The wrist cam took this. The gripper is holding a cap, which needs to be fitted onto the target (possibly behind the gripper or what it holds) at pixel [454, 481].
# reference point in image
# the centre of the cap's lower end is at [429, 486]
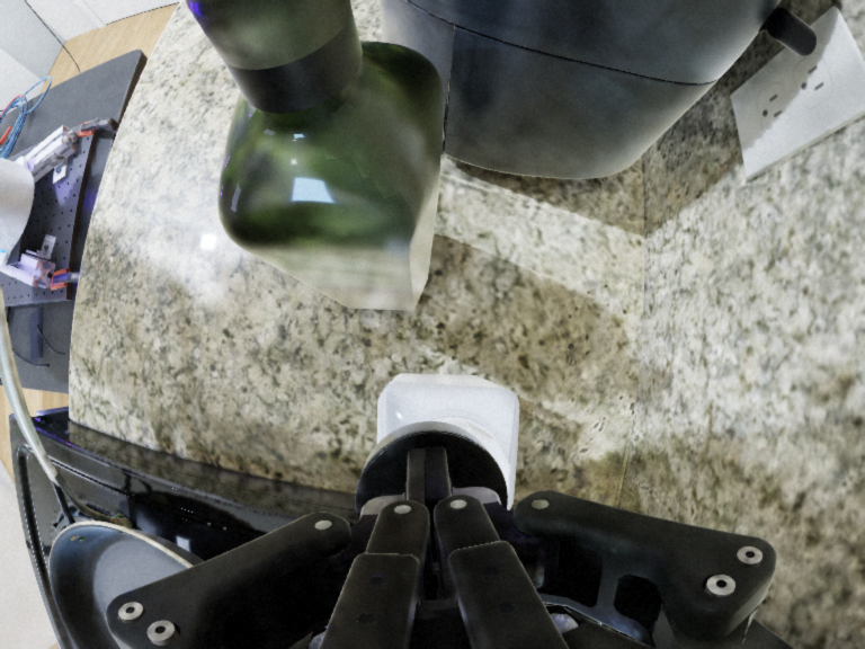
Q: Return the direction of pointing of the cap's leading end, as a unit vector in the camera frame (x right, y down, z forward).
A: [-0.06, 0.06, 1.00]
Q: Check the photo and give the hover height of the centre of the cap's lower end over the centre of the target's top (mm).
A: 10.0 mm
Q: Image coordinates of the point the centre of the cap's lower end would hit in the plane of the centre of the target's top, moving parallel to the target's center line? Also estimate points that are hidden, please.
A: [428, 478]
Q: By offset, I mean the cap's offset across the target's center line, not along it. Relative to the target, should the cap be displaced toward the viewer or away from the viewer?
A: Away from the viewer
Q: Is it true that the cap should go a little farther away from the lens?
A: Yes
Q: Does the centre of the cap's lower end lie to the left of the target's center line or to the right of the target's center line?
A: left
